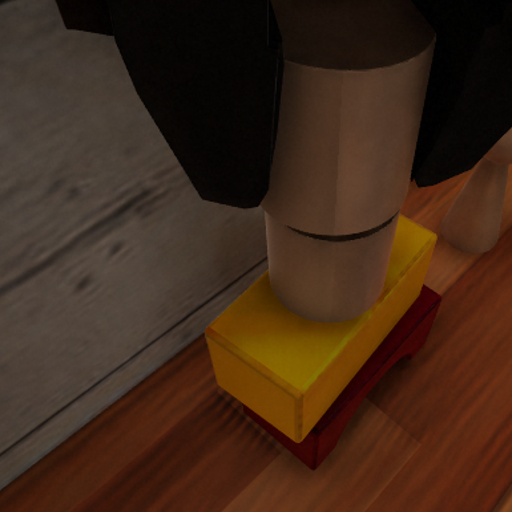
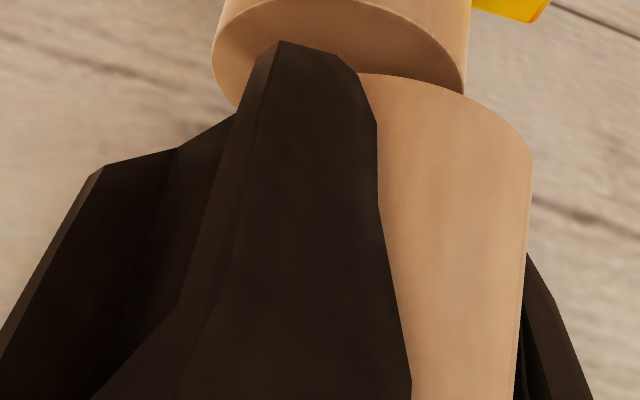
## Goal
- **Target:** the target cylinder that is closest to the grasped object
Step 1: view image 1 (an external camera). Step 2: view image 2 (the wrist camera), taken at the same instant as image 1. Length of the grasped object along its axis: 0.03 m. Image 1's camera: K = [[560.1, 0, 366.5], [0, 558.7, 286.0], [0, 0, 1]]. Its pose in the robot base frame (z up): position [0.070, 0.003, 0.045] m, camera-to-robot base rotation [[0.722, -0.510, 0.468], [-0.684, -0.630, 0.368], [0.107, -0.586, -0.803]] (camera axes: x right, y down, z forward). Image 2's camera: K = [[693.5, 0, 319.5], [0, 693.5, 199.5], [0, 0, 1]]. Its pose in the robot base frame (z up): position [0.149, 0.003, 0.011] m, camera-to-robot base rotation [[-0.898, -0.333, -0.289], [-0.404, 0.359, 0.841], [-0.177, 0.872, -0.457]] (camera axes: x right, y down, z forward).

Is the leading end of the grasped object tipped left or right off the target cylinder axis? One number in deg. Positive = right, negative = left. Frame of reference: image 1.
1
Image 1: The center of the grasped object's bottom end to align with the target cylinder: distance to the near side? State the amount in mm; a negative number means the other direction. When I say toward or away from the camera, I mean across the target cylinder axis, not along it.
-7
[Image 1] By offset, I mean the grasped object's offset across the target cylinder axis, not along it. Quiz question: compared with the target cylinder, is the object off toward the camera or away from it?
Toward it
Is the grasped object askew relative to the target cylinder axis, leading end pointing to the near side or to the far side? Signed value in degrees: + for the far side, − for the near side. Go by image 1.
-3
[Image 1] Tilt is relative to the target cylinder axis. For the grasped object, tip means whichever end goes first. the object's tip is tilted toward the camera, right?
yes
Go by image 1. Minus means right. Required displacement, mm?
-1 mm
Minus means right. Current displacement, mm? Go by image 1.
1 mm
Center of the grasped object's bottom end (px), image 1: (330, 180)
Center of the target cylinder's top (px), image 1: (334, 188)
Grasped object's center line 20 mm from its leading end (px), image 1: (334, 81)
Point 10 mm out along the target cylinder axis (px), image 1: (337, 150)
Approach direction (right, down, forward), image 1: [-0.11, 0.59, 0.80]
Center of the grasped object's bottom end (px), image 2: (388, 156)
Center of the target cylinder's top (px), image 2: (334, 89)
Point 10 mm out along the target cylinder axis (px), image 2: (318, 164)
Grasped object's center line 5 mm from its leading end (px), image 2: (380, 199)
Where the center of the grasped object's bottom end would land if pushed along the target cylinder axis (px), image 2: (399, 88)
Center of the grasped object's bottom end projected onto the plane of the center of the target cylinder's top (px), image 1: (327, 213)
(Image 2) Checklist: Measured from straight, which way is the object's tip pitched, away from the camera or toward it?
The tip is pitched 3° toward the camera.
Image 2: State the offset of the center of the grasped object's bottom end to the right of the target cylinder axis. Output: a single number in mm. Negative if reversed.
7
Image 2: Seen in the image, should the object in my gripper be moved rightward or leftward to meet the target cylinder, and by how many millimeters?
Leftward, 7 mm
